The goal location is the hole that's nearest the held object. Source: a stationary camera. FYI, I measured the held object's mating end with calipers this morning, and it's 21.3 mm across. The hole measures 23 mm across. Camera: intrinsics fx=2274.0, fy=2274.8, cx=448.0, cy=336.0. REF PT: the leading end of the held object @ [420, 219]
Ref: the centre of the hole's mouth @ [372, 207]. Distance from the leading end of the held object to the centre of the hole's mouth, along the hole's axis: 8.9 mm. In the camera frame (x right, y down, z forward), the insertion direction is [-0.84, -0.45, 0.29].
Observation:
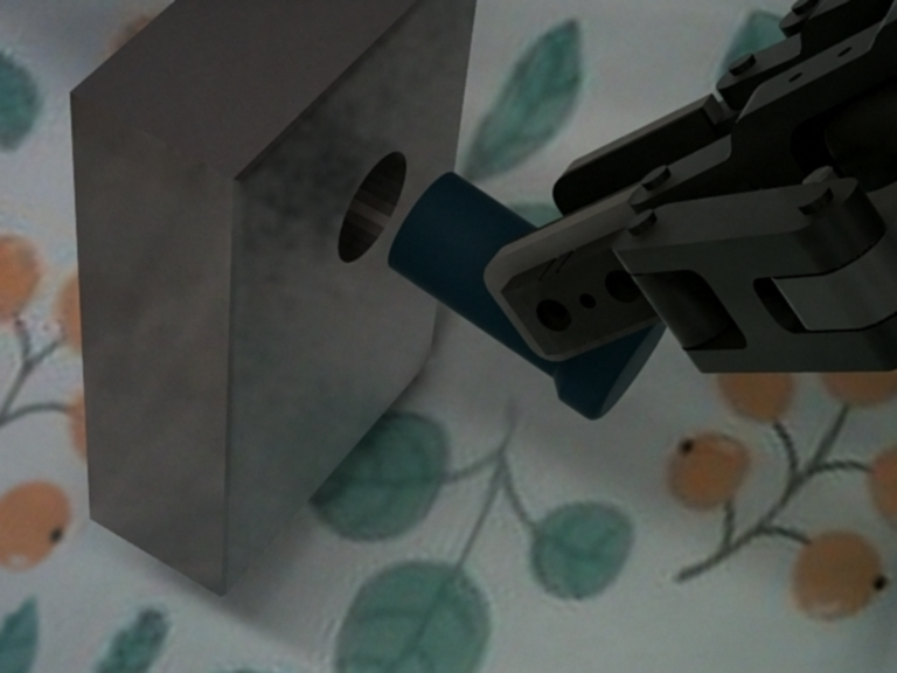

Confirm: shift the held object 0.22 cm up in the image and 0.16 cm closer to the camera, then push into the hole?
Not yet. That move goes the wrong way. Swing the held object's tail end 6° up in the image and 5° closer to the camera, pivoting on its leading end. Move the held object 0.22 cm down in the image and 0.16 cm closer to the camera. Then push it straight in.
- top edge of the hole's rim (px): [401, 152]
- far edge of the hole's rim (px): [391, 216]
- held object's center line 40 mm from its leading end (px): [597, 337]
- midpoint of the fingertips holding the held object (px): [581, 252]
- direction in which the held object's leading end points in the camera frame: [-0.81, -0.55, 0.20]
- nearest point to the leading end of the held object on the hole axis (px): [412, 228]
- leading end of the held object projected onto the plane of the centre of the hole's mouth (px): [380, 198]
